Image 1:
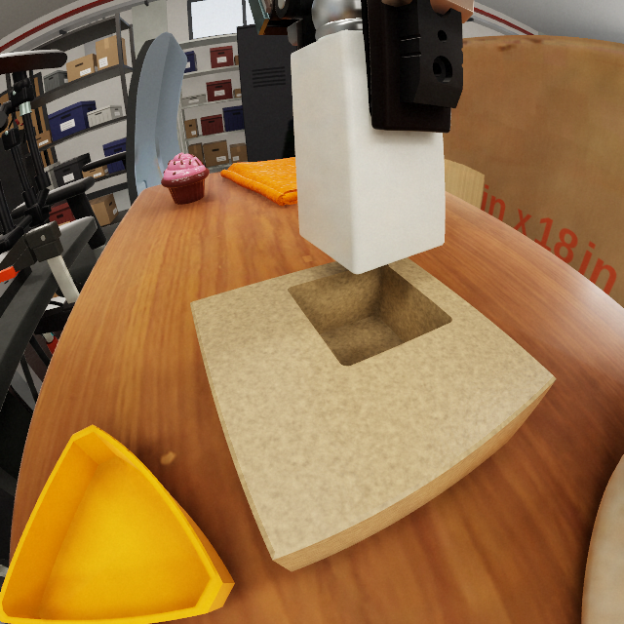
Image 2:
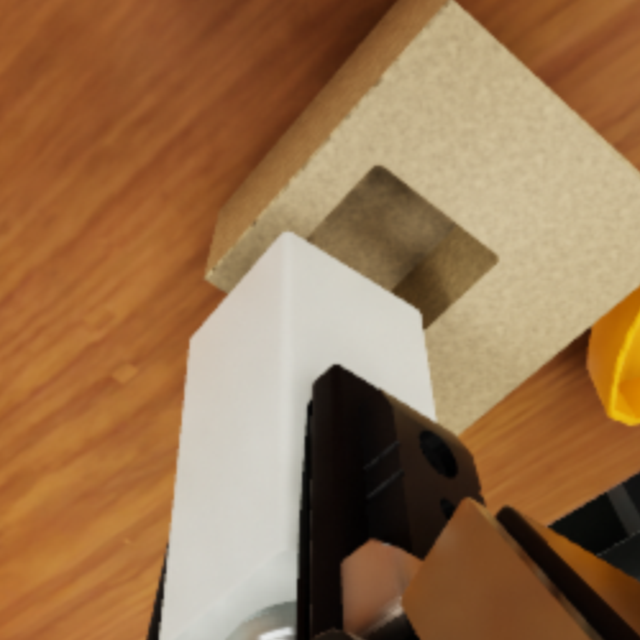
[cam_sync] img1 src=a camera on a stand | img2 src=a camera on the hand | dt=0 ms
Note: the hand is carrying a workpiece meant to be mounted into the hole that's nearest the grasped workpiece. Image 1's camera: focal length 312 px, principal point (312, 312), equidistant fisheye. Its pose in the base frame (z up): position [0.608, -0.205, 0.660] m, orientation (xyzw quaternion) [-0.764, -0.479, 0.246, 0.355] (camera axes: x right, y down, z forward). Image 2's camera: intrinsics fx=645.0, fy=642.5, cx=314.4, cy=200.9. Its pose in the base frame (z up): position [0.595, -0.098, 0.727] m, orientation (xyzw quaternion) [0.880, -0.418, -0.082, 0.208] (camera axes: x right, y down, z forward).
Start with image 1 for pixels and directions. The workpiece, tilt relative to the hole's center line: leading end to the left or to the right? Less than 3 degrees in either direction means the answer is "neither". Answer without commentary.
Right
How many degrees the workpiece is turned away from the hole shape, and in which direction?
2° counterclockwise
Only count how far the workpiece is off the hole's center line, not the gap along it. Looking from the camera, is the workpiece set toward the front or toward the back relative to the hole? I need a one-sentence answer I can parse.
It is set toward the back.
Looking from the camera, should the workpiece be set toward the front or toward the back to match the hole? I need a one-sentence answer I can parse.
It should be set toward the front.
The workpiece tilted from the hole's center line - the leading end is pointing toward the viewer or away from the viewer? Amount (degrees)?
Toward, 1 degree
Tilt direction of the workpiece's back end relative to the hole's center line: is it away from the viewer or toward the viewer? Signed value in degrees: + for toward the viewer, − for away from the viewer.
-1
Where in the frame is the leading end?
(369, 238)
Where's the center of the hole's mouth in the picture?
(367, 303)
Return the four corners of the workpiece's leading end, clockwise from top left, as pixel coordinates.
(298, 235), (379, 214), (446, 245), (355, 277)
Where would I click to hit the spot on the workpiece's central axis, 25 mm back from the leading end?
(367, 162)
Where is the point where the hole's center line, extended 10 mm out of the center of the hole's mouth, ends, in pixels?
(370, 274)
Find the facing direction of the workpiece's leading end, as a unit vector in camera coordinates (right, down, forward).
[0.10, 0.80, 0.60]
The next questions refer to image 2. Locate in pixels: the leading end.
(304, 324)
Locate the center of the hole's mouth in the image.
(383, 270)
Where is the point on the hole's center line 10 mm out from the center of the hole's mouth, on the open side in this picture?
(389, 295)
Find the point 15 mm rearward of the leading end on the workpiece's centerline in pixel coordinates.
(305, 377)
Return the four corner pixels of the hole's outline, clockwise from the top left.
(377, 161), (502, 258), (389, 363), (265, 281)
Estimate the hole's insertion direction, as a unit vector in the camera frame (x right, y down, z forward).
[-0.03, -0.43, 0.90]
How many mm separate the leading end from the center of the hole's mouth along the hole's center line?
12.1 mm
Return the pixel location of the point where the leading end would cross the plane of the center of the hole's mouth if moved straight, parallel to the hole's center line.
(303, 292)
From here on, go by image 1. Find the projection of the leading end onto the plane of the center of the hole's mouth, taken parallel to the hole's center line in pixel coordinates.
(367, 270)
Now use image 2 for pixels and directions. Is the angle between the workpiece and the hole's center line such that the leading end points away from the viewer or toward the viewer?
Toward
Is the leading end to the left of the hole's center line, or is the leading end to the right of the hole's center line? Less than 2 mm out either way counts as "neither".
Left
